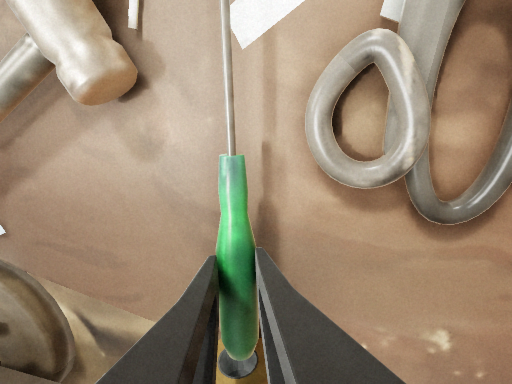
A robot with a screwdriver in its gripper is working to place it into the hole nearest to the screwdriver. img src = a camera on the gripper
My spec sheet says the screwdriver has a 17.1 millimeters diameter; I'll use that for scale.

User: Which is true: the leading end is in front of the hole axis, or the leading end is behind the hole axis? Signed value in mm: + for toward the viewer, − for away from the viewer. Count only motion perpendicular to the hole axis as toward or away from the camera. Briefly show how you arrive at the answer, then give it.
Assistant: Leading end at [240, 350], hole at [238, 359]
Gap along the axis ≈ 7.9 mm
Pushed straight in, it lands at [241, 364]
Its miss has a component of 4.5 px toward the viewer
Scale that way ≈ 1.83 px/mm
Offset = 4.5 / 1.83 = 2.5 mm
Answer: +2.5
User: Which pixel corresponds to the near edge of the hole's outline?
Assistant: [238, 377]
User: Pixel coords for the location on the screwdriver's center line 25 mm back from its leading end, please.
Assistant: [238, 305]
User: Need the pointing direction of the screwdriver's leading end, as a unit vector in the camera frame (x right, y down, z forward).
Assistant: [0.02, 0.96, 0.28]
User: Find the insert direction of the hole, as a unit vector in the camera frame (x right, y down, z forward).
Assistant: [0.02, 0.96, 0.28]
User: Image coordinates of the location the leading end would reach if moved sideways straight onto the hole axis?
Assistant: [237, 346]
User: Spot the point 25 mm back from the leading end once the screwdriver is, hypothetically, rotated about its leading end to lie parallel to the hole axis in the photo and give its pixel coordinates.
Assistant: [238, 304]
